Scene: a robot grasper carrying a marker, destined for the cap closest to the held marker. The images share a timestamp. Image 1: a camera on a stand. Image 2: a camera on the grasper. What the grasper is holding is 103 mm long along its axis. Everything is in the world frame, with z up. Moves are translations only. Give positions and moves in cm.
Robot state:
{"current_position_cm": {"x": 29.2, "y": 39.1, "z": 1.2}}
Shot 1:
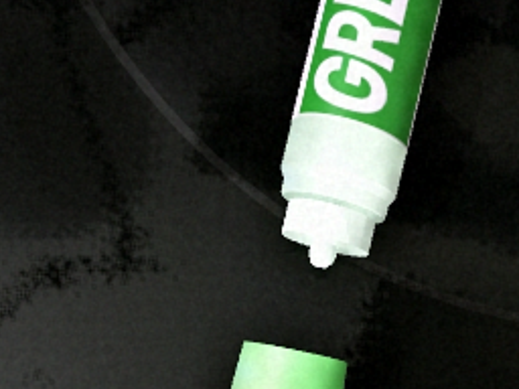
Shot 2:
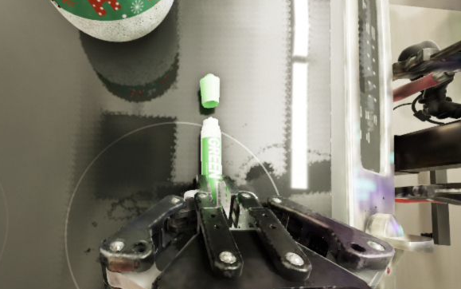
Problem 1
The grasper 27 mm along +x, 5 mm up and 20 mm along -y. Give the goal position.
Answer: {"x": 31.9, "y": 37.1, "z": 1.7}
